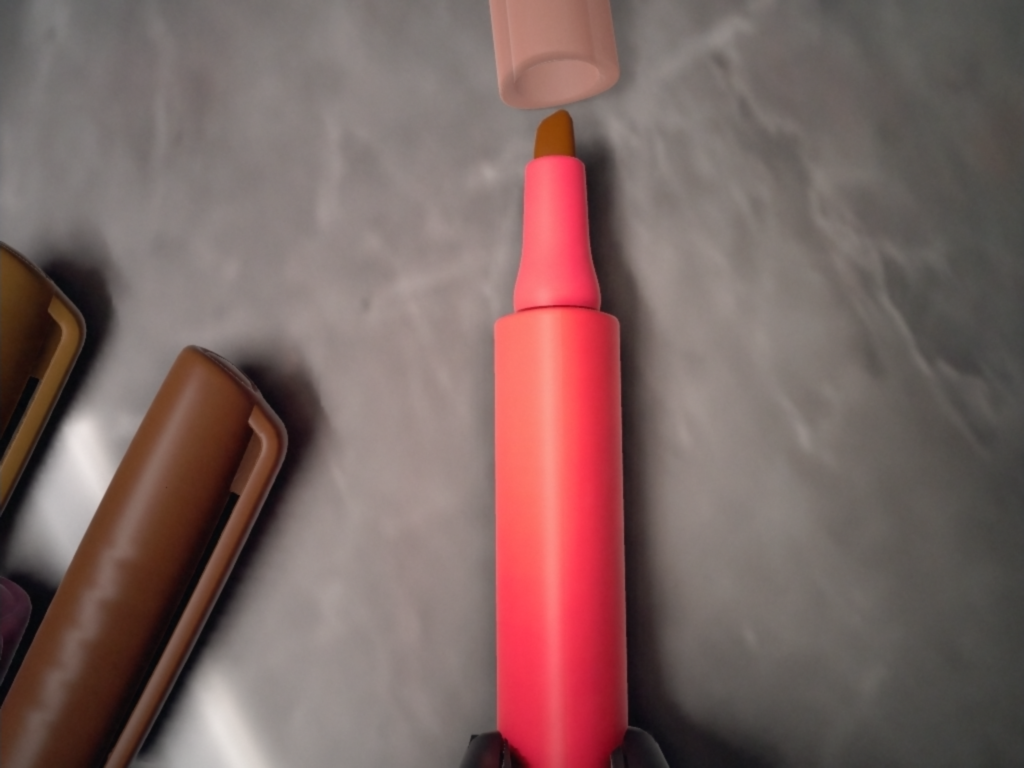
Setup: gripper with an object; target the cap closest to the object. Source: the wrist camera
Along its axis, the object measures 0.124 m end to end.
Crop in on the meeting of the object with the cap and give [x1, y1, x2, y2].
[380, 0, 710, 330]
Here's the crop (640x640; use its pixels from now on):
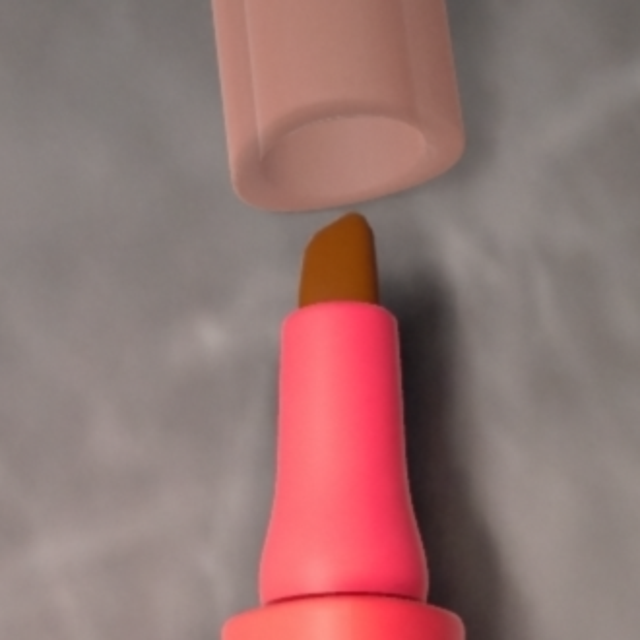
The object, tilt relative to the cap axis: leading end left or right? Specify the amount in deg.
6° right
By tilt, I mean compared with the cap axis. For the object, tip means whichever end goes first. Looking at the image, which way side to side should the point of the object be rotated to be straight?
Left
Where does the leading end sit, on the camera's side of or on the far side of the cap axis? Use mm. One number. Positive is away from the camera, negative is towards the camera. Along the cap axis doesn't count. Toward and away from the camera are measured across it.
-1.9
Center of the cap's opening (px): (342, 159)
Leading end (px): (344, 211)
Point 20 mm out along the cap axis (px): (380, 455)
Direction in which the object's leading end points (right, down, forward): [-0.01, -1.00, 0.09]
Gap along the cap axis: 4.3 mm
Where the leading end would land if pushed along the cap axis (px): (336, 147)
